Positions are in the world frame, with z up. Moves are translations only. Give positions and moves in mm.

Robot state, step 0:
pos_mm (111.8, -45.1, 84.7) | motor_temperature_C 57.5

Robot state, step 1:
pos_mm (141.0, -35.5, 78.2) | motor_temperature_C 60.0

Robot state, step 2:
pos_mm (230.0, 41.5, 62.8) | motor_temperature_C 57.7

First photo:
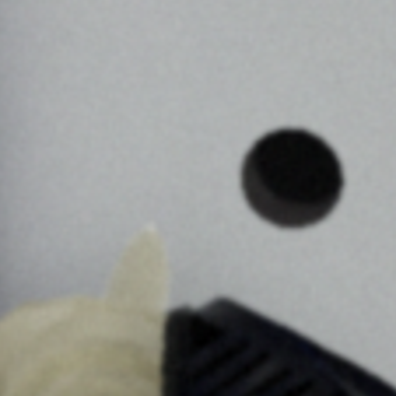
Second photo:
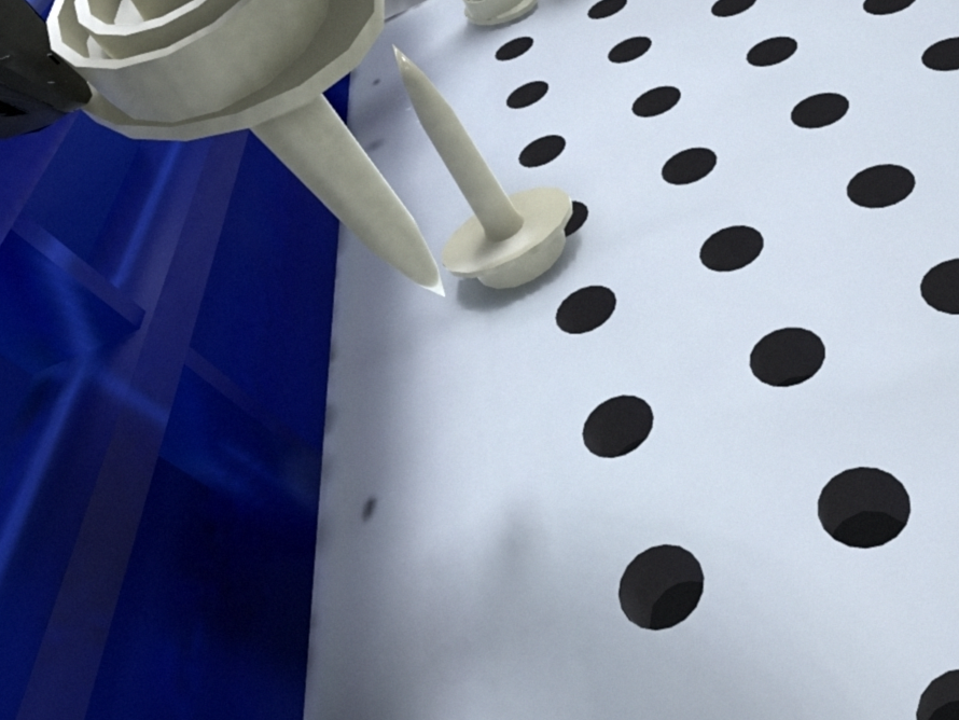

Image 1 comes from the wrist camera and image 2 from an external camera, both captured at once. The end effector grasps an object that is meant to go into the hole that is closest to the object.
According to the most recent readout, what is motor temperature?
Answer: 57.7 C
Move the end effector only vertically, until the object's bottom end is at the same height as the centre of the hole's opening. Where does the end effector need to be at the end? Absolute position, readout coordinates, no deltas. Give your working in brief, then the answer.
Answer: Now at (230.0, 41.5, 62.8)
Move by (0.0, 0.0, -28.2)
x: 230.0 + 0.0 = 230.0
y: 41.5 + 0.0 = 41.5
z: 62.8 - 28.2 = 34.6
Final answer: (230.0, 41.5, 34.6)
